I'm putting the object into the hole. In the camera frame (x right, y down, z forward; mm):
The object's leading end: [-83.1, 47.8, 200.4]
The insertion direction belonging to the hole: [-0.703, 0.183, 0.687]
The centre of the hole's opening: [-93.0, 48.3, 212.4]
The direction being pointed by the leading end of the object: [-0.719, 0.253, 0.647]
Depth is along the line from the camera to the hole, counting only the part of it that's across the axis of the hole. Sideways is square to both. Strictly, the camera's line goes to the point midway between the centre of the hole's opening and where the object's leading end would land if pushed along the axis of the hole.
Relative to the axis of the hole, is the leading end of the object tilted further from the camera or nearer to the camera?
nearer
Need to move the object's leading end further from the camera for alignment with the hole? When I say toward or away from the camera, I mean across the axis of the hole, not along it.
yes
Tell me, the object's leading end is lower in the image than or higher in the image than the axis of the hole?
lower
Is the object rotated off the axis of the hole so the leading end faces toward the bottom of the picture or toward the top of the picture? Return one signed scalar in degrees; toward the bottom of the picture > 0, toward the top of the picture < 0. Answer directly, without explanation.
+4
